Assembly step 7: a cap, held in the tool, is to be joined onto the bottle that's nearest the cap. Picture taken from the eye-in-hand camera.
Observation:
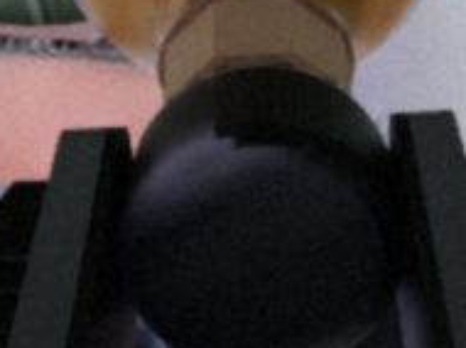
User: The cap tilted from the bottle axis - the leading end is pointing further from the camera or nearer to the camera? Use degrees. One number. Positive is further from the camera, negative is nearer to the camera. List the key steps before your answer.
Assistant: Leading end at (262, 173)
10 mm back along its center line: (262, 222)
If it were straight, that would be at (264, 239)
The difference has a component of 14.6 px nearer to the camera
At about 6.51 px/mm, that's 14.6 / 6.51 = 2.2 mm
Its tail end leans asin(2.2 / 10) = 13° that way, so its leading end points further from the camera
Final answer: 13
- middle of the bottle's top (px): (258, 129)
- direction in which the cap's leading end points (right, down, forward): [-0.03, -0.32, 0.95]
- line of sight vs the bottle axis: 42 degrees
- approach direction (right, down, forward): [-0.05, -0.52, 0.85]
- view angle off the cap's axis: 31 degrees
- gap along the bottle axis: 7.9 mm
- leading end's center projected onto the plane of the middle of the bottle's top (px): (260, 127)
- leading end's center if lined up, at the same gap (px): (259, 175)
